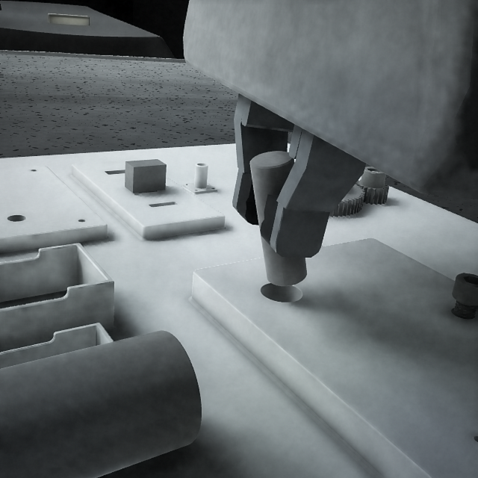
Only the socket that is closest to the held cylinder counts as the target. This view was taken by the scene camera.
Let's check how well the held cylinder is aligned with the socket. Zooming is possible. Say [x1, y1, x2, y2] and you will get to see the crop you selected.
[160, 120, 410, 370]
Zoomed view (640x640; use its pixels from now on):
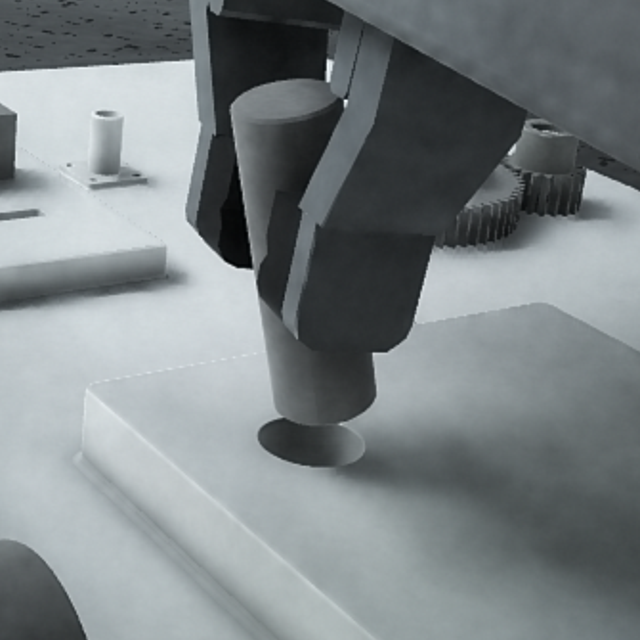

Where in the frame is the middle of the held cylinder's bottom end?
(325, 399)

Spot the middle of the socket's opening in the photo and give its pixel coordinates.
(311, 440)

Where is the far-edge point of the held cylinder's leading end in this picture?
(327, 372)

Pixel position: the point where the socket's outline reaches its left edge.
(258, 433)

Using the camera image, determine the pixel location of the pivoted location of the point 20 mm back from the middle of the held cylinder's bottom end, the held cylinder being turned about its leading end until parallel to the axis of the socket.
(341, 278)

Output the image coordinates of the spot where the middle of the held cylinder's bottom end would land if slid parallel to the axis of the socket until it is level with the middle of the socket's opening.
(318, 450)

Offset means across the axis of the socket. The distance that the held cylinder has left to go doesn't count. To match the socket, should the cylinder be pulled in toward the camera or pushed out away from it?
Pushed out

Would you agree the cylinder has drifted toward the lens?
Yes

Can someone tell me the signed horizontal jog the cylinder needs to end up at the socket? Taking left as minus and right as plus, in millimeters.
-1.3 mm

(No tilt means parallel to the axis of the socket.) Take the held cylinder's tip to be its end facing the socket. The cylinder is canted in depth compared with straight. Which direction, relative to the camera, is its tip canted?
Away from the camera
